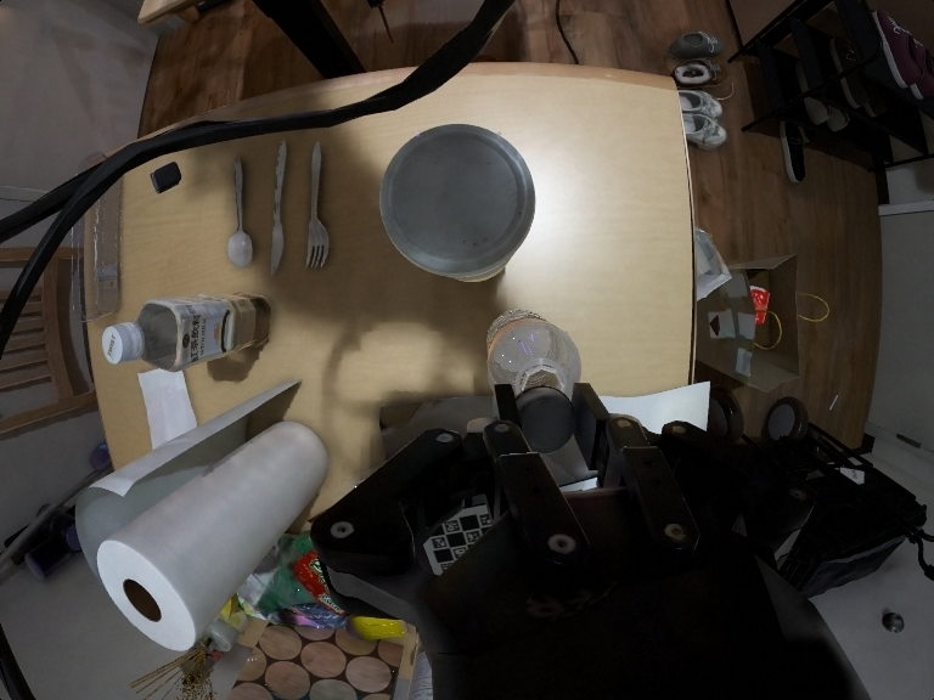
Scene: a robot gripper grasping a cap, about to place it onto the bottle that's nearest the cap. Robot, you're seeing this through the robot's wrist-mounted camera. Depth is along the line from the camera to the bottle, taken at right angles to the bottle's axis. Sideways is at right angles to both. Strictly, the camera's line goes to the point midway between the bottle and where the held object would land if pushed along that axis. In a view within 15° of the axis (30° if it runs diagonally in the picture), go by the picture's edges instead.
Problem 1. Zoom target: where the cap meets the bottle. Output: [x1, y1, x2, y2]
[440, 320, 590, 470]
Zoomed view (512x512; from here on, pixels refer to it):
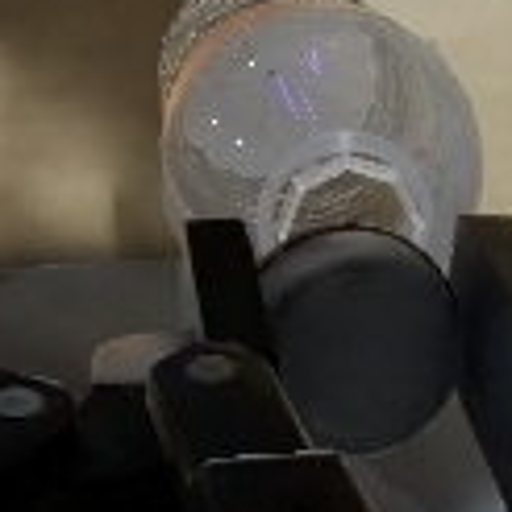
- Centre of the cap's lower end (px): (343, 336)
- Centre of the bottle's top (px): (351, 232)
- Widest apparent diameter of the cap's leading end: 232 px
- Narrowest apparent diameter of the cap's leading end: 220 px
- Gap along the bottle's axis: 56.3 mm
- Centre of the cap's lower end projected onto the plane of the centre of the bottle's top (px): (301, 228)
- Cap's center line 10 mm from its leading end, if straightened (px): (354, 363)

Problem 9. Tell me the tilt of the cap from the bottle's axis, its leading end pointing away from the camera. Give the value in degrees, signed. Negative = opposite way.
4.0

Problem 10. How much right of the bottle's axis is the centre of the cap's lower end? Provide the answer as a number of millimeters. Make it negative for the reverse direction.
-7.3

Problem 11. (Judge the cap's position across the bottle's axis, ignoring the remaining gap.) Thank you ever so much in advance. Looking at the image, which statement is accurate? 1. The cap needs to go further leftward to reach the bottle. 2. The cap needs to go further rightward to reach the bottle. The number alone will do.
2

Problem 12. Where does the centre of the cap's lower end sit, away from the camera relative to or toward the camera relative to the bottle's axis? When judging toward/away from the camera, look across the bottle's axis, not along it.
Toward

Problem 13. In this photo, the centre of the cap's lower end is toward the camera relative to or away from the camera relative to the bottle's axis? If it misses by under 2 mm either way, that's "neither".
Toward
